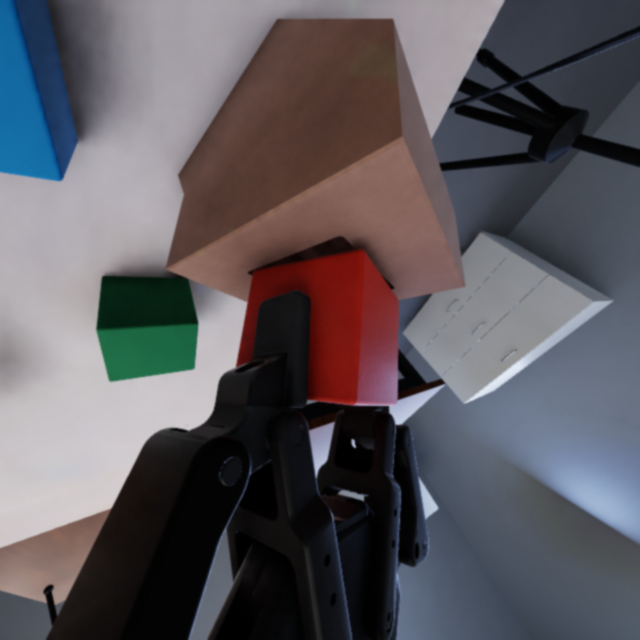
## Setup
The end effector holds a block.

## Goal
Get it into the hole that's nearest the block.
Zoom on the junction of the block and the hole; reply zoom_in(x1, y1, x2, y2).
zoom_in(150, 130, 410, 390)
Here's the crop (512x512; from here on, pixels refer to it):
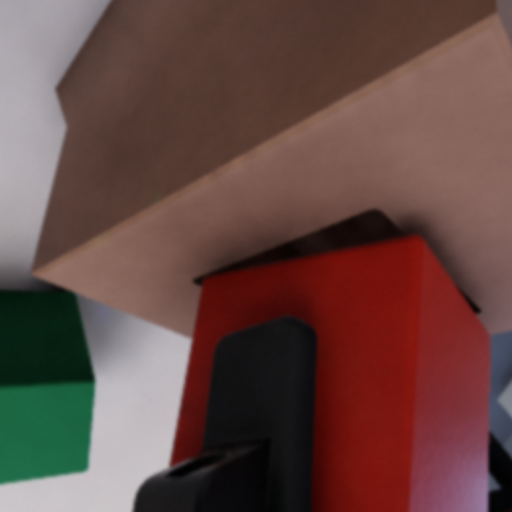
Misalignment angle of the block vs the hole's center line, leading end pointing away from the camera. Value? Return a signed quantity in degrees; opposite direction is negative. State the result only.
-2
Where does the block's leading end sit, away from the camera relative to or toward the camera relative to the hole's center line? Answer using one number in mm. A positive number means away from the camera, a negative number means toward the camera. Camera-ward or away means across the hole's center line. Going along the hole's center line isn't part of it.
-3.7
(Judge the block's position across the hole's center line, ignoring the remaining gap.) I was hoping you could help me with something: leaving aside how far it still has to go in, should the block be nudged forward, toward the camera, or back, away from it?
back
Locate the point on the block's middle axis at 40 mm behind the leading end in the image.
[340, 482]
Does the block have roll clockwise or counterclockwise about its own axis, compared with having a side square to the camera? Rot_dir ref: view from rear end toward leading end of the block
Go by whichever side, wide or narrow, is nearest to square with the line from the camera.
Counterclockwise
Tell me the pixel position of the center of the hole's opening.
[342, 297]
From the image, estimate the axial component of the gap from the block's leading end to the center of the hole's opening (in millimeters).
3.9 mm
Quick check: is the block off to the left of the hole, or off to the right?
It's off to the right.
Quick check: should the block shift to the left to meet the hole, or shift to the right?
It should shift to the left.
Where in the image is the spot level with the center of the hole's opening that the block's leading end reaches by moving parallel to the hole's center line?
[356, 290]
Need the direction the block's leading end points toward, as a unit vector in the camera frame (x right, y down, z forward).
[0.10, -0.96, 0.27]
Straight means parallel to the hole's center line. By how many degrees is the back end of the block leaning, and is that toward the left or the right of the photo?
3°, toward the left.
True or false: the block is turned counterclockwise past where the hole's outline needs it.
False
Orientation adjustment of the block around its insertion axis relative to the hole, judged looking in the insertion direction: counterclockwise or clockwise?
counterclockwise
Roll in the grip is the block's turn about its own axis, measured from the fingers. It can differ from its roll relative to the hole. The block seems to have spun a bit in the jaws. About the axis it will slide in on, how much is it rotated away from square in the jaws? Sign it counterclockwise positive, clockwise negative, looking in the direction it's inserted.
-8°
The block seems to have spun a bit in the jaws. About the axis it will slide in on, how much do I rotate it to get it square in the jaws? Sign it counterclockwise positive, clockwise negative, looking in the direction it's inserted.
8°
